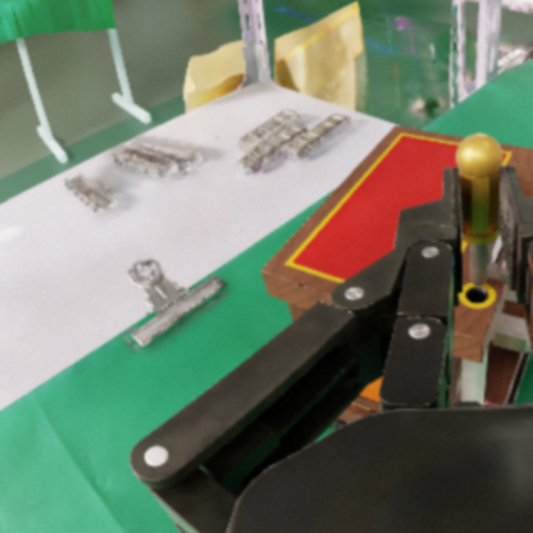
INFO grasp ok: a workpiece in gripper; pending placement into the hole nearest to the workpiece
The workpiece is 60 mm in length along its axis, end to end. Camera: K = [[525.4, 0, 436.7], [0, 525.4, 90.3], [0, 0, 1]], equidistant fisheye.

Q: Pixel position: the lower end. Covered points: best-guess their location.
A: (478, 283)
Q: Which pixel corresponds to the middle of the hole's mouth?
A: (477, 294)
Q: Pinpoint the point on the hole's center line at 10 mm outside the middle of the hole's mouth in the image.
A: (478, 275)
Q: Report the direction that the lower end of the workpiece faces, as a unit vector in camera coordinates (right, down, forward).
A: [0.04, 0.91, 0.41]
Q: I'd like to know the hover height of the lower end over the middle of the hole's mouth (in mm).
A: 1.9
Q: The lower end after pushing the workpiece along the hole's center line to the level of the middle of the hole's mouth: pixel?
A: (478, 286)
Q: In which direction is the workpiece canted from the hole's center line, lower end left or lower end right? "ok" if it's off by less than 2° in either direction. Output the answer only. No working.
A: ok
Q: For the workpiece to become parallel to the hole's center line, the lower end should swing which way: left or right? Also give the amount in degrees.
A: 1° left
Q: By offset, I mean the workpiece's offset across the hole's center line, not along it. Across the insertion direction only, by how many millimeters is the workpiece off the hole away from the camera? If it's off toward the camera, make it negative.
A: +4.2 mm
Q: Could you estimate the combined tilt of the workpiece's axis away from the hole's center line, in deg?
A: 1
